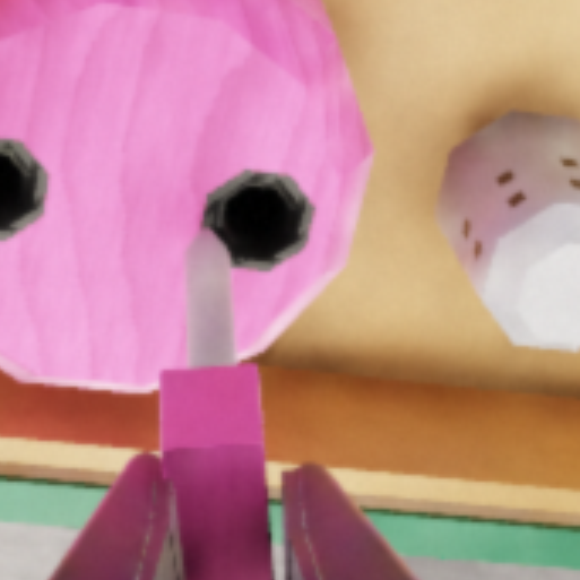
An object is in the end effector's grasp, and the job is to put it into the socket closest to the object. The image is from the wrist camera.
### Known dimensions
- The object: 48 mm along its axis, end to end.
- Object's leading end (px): [205, 235]
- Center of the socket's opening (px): [257, 221]
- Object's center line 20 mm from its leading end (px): [212, 357]
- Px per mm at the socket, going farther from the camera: 9.8
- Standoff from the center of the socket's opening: 1.7 mm
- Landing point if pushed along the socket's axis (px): [203, 226]

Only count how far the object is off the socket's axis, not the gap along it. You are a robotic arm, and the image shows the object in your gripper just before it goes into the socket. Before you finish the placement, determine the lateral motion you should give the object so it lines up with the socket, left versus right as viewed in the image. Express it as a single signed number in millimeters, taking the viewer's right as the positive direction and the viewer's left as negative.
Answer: +4.8 mm
